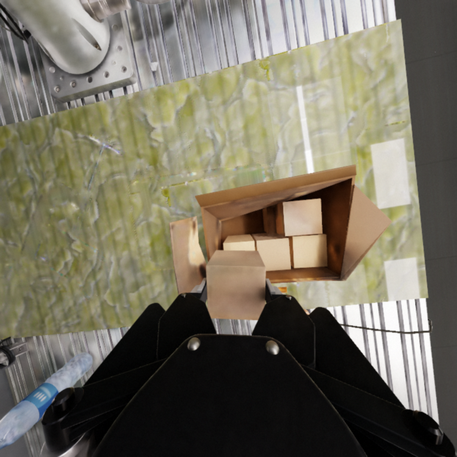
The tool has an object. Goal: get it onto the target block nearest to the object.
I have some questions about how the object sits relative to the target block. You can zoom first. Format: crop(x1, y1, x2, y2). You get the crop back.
crop(190, 210, 290, 310)
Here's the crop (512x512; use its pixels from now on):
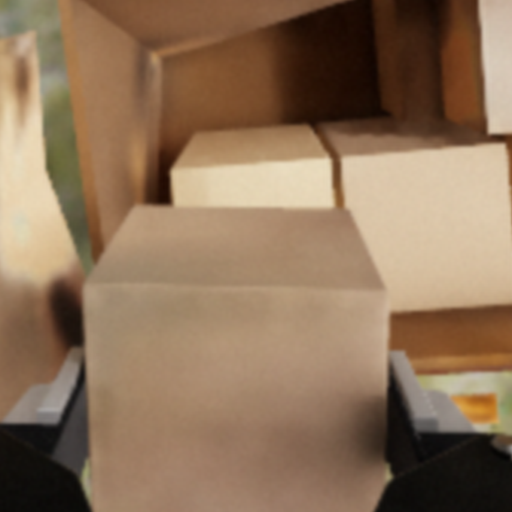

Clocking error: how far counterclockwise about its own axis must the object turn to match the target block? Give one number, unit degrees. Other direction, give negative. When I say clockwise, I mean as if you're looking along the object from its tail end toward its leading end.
4
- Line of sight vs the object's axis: 24 degrees

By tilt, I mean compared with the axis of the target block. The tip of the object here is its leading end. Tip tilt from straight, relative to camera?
4° toward the camera.

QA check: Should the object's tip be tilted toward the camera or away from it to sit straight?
The tip should be tilted 4° away from the camera.
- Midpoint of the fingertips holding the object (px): (236, 381)
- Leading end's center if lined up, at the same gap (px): (255, 305)
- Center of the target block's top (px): (255, 243)
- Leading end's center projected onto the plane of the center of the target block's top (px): (245, 245)

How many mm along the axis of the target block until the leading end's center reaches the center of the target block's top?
Can't tell exactly from this far: probably 55 to 82 mm. A closer look would help.
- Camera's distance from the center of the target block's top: 26.4 cm

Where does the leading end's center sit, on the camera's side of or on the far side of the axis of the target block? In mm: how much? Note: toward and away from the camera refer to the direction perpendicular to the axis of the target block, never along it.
Far side, 0.8 mm
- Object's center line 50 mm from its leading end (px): (241, 413)
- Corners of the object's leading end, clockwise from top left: (133, 204), (353, 207), (348, 408), (136, 402)
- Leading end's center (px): (242, 307)
